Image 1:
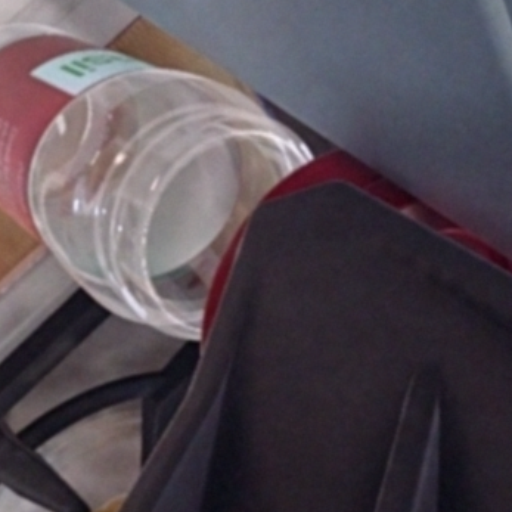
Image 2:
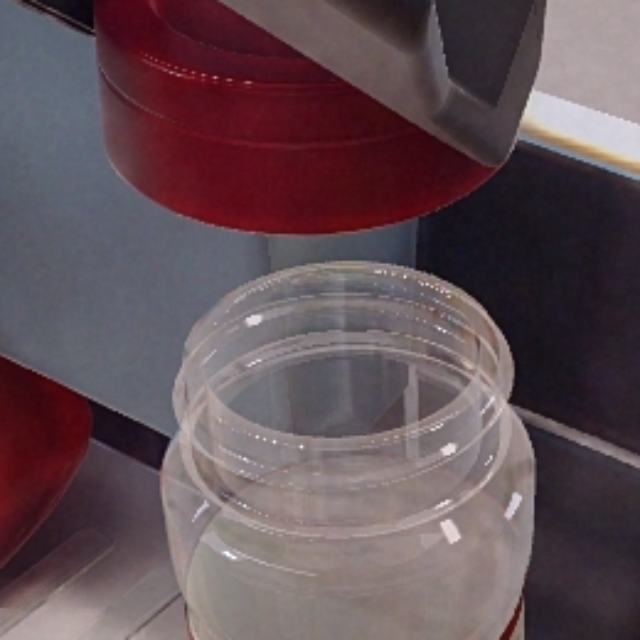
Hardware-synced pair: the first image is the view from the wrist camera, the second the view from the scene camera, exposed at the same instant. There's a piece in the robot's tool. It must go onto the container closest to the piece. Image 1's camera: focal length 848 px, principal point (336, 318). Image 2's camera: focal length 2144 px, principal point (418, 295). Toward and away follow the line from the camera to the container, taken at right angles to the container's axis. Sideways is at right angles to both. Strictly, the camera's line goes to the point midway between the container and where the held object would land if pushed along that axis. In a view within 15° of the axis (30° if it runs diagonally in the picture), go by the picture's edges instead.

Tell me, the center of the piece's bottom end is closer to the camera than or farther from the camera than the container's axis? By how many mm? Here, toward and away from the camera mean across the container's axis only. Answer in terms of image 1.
Closer, 1.7 mm
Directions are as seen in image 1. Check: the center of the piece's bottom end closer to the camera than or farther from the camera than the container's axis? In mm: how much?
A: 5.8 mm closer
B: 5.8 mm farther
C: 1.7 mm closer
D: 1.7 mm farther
C
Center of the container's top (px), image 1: (237, 237)
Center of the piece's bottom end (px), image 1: (341, 304)
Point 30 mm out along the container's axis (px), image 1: (351, 304)
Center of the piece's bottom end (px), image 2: (311, 122)
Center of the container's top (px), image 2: (340, 348)
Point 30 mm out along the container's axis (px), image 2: (328, 123)
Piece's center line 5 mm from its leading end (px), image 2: (310, 82)
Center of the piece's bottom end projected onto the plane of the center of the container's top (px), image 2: (325, 348)
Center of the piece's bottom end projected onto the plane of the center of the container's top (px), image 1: (228, 237)
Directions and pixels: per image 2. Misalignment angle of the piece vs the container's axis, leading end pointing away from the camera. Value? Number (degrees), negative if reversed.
0
